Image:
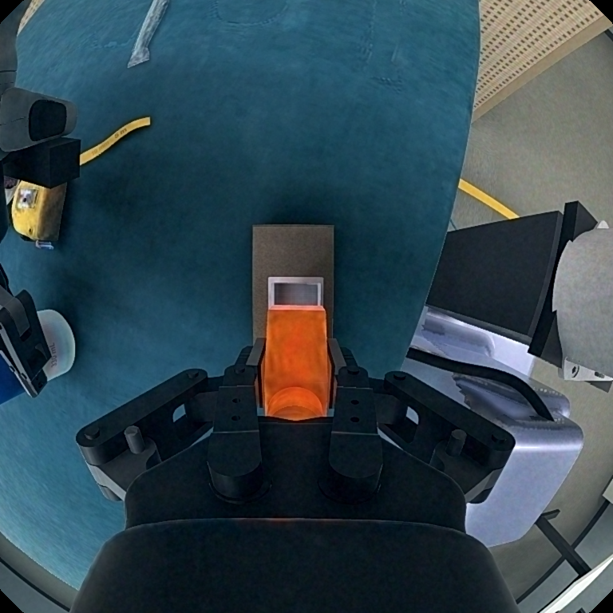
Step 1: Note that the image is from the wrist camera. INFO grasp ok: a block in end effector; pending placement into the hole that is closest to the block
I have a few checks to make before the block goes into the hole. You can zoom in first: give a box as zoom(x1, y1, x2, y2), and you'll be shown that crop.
zoom(180, 220, 420, 460)
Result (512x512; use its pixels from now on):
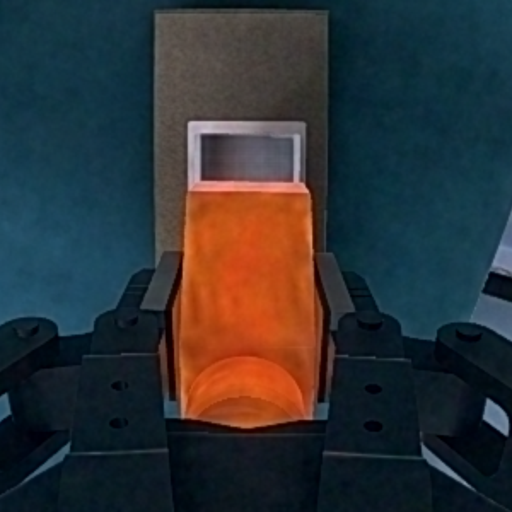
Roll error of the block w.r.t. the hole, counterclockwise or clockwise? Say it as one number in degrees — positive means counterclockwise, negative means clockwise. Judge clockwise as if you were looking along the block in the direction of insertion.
0
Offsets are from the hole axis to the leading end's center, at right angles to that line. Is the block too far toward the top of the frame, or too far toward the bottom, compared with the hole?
Too far toward the bottom
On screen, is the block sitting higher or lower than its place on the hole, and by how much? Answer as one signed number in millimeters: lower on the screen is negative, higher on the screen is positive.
-11.8 mm
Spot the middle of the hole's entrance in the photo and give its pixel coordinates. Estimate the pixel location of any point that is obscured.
(246, 240)
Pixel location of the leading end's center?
(248, 291)
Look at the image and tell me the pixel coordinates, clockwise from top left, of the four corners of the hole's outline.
(194, 133), (300, 134), (296, 338), (197, 338)
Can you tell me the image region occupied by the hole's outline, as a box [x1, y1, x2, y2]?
[194, 133, 300, 338]
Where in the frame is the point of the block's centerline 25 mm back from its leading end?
(247, 321)
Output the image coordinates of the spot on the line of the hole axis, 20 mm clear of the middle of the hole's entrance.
(246, 257)
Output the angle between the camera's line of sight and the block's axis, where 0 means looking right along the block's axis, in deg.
17
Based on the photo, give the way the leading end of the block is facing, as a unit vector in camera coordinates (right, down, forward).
[-0.03, -0.12, 0.99]
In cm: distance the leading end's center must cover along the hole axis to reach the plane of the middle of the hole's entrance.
Can't tell exactly from nearly end-on: roughly 0.70 to 2.60 cm. A side view would settle it.
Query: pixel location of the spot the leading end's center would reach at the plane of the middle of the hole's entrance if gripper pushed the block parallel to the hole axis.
(248, 278)
